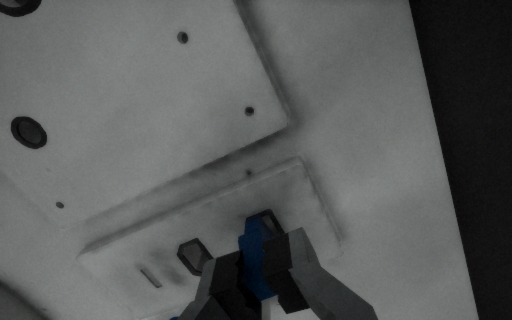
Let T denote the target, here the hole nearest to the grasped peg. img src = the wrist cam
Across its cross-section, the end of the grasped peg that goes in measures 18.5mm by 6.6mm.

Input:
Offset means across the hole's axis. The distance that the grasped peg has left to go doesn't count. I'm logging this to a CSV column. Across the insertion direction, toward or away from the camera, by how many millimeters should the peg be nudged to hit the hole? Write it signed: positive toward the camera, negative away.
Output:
-1.6
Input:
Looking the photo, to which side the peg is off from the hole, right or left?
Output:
Left
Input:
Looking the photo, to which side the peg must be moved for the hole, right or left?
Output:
Right
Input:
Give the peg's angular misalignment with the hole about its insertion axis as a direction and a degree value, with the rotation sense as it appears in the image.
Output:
anticlockwise 4 deg
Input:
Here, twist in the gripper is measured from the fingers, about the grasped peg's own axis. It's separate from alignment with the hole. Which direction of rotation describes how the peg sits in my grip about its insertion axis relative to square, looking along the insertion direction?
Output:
Counterclockwise
